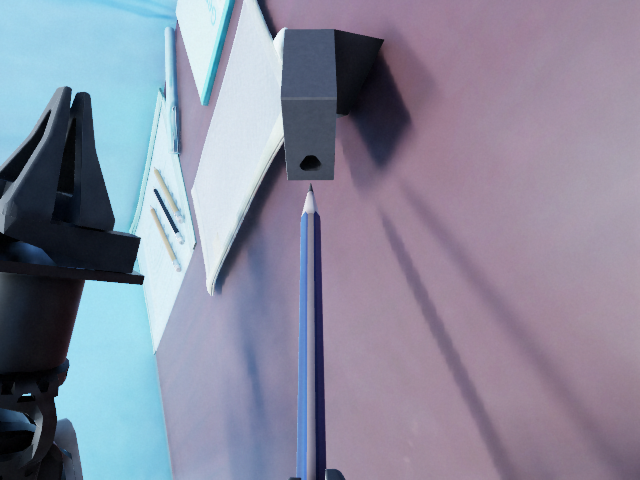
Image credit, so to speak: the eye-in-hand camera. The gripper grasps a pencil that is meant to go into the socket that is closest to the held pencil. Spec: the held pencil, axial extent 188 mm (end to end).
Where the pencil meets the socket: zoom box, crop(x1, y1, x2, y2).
crop(250, 130, 380, 260)
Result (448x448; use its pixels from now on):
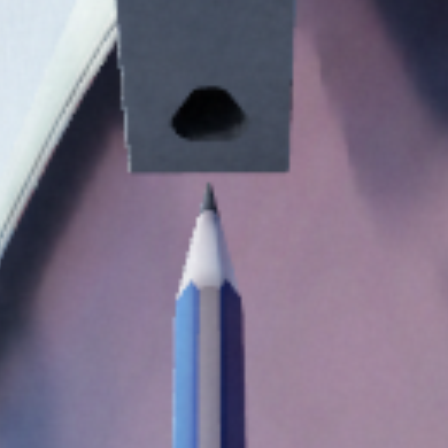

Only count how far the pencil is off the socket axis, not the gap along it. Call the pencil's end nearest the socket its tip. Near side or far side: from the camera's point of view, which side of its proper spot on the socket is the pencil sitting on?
Far side

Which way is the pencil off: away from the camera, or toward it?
away

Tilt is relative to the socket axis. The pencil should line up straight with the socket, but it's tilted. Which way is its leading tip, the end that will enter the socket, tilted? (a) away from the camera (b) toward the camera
a

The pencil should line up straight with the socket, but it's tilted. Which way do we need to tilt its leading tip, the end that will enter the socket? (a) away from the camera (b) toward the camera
b

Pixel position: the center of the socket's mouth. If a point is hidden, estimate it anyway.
(210, 117)

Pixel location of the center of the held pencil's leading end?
(208, 184)

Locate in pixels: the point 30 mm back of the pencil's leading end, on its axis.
(209, 376)

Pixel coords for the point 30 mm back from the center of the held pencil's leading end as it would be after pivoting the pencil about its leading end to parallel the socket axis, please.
(207, 402)
